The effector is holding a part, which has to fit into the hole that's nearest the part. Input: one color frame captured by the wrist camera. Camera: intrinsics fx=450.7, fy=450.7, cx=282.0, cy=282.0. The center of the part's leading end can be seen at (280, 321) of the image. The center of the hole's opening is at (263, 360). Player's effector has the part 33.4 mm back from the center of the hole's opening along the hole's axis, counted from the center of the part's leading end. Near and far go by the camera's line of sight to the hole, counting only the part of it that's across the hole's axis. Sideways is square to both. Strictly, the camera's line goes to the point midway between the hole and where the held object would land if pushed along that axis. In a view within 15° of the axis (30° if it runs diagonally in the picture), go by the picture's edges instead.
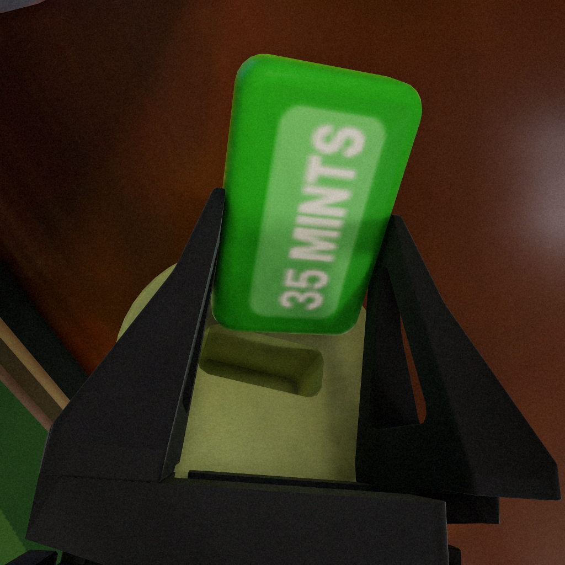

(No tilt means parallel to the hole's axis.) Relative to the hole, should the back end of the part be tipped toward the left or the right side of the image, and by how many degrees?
Toward the right side, 15 degrees
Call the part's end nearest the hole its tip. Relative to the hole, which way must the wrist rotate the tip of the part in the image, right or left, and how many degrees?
Left, 15 degrees
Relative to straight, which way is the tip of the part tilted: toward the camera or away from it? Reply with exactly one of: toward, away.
toward
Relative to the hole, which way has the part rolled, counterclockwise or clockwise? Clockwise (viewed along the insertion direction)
Counterclockwise
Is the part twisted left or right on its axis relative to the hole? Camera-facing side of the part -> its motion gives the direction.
Right
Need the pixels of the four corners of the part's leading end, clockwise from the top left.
(217, 303), (333, 310), (346, 339), (219, 334)
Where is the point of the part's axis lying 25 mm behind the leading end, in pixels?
(294, 257)
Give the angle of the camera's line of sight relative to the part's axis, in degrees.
56
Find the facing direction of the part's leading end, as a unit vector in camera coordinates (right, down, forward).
[-0.18, 0.86, 0.49]
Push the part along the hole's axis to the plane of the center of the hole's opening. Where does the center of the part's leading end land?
(259, 359)
